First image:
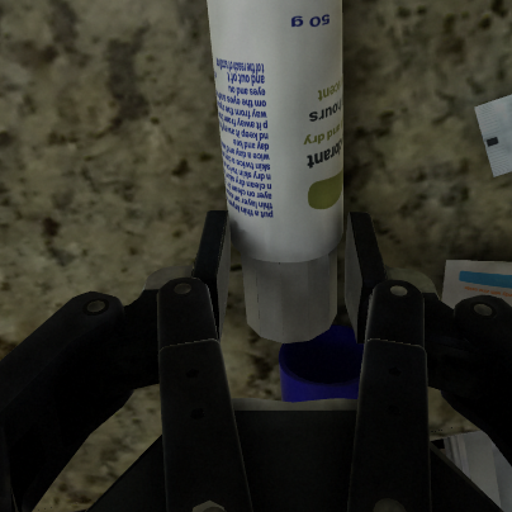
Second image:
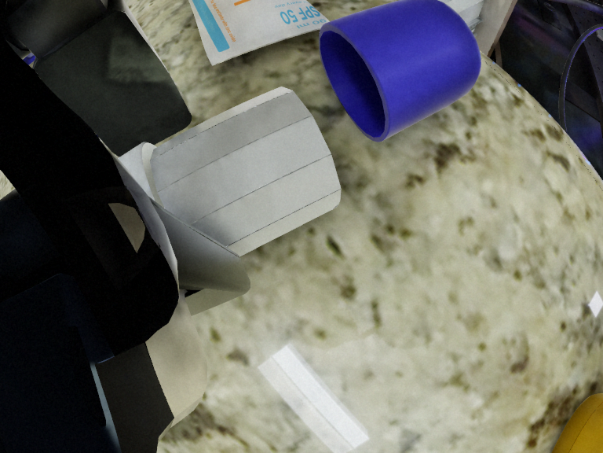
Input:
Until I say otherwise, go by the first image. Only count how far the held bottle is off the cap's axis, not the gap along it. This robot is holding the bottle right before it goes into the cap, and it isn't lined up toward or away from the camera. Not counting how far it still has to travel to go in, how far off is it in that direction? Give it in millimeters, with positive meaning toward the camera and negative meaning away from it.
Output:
+3.0 mm

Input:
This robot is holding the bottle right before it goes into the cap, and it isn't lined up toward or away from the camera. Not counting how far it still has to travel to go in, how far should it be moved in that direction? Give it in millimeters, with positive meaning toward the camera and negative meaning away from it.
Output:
-3.0 mm

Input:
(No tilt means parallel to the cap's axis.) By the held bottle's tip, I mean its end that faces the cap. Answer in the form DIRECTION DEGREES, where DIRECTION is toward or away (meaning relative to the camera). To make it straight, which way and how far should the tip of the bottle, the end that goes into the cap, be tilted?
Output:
toward 7

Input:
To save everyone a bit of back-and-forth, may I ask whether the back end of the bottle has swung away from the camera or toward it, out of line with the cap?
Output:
Toward

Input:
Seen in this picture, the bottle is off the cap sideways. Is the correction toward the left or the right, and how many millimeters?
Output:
Toward the right, 13.1 mm

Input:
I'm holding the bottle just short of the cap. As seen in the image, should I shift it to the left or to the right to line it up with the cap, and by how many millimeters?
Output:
To the right, 13.1 mm
